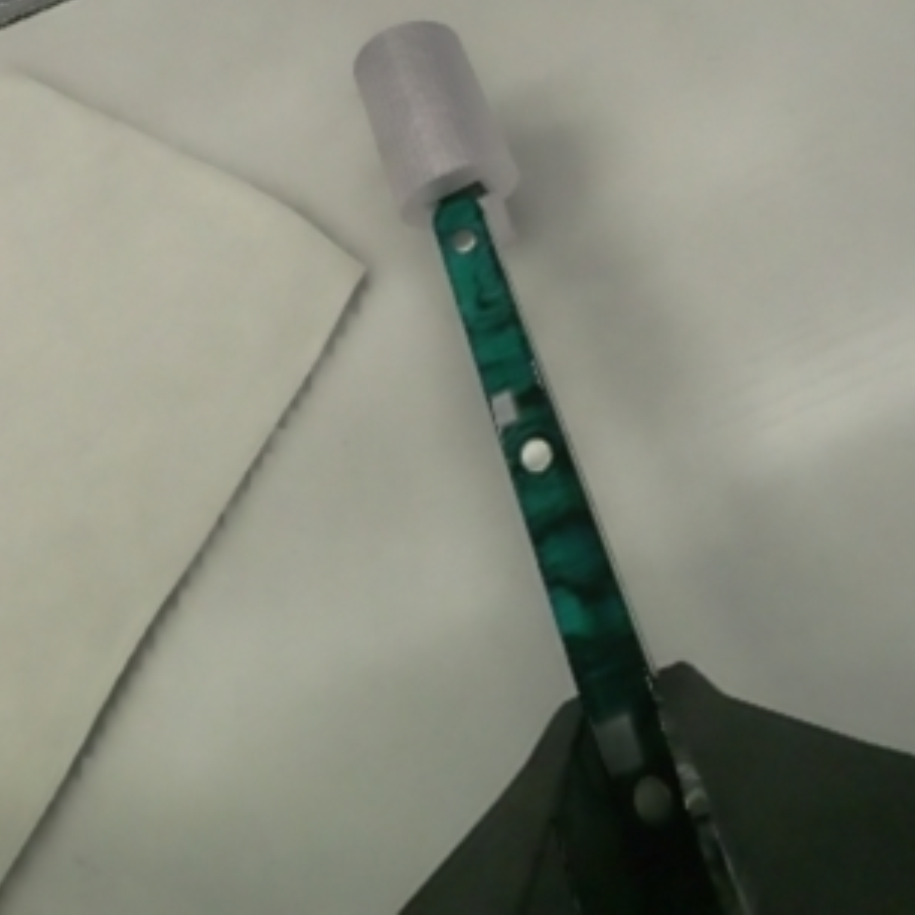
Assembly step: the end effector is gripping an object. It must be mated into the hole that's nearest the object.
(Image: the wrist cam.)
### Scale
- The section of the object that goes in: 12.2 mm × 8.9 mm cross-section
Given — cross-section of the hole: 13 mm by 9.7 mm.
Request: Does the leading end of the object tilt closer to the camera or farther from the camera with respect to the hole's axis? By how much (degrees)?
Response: 6° farther
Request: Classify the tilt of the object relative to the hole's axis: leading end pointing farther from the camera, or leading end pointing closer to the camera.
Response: farther
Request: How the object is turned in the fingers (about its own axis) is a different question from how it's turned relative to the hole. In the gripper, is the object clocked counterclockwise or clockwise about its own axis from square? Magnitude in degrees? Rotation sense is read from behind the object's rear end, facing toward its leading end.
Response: Unclear from this view: probably between 3° clockwise and 25° counterclockwise. I'd look again from closer, or from another side.
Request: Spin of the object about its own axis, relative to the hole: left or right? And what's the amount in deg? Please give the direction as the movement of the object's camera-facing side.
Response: Can't tell exactly from this view: probably between 19° left and 9° right. A closer look or another angle would help.
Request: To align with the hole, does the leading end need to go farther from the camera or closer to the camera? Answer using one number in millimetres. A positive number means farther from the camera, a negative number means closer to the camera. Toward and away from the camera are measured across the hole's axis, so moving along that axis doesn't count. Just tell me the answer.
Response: 0.2
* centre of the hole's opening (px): [461, 197]
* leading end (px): [455, 204]
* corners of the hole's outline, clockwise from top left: [429, 203], [479, 179], [490, 192], [443, 215]
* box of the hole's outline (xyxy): [429, 179, 490, 215]
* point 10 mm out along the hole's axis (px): [474, 234]
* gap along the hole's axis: 1.1 mm
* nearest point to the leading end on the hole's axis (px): [462, 202]
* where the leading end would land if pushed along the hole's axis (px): [453, 200]
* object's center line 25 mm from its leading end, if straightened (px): [491, 301]
